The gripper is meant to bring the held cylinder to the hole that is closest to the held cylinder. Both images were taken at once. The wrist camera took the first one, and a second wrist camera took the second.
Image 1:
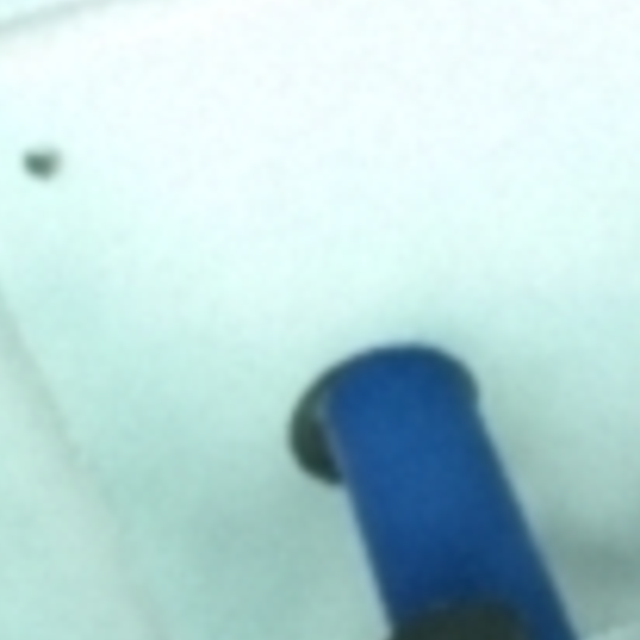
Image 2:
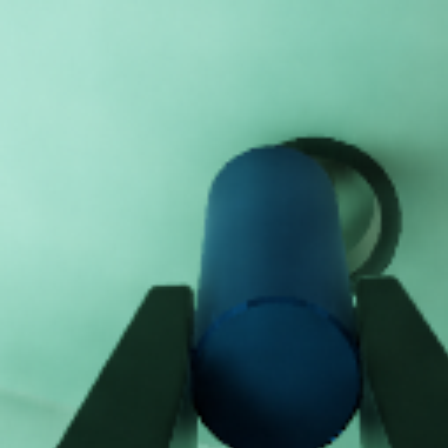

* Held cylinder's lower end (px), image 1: [394, 398]
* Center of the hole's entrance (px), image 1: [384, 419]
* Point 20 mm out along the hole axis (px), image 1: [433, 550]
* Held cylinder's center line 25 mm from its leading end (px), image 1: [457, 569]
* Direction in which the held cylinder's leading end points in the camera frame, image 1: [-0.25, -0.65, 0.72]
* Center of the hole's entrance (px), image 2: [312, 222]
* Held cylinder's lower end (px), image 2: [272, 207]
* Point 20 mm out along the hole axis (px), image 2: [322, 280]
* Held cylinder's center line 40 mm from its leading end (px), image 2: [275, 340]
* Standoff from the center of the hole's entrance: 3 mm
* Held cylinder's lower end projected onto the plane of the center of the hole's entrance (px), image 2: [271, 199]
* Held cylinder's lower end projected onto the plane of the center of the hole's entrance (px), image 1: [387, 380]

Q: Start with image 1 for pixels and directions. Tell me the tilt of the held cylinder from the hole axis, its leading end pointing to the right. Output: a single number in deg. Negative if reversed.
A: +1

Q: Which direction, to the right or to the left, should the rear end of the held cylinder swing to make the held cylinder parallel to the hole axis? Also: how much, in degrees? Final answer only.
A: Right, 1°

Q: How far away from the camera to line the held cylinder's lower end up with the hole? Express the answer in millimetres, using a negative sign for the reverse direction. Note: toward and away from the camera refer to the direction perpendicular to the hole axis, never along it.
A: +6

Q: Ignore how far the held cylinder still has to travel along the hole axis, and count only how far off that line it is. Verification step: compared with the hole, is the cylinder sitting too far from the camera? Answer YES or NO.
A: NO

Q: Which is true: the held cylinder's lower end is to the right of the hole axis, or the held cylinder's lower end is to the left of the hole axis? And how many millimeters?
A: Right, 2 mm
